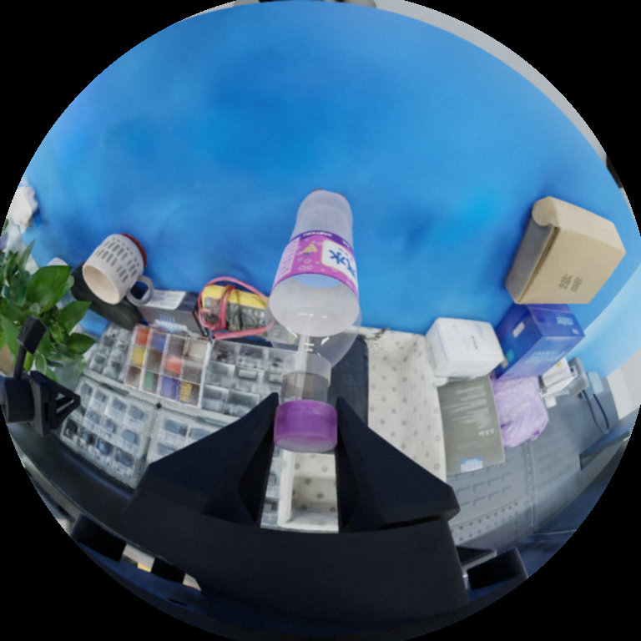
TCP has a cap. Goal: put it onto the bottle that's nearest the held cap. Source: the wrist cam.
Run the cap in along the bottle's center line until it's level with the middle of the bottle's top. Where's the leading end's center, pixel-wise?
x=307, y=403
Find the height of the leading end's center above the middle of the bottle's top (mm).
5.2
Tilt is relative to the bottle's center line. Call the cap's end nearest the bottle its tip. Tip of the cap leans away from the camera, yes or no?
Yes
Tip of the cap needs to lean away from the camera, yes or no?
No
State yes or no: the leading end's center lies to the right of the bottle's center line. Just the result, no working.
Yes
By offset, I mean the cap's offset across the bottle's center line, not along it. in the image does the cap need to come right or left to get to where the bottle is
left
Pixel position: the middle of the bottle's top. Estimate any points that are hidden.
x=303, y=403
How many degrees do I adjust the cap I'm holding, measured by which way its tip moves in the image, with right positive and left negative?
3°
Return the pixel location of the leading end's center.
x=306, y=413
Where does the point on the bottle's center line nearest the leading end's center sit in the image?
x=302, y=413
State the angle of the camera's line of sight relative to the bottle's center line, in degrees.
72
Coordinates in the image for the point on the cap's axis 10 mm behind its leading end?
x=305, y=432
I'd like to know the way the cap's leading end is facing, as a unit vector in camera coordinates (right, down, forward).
[0.00, -0.66, 0.75]
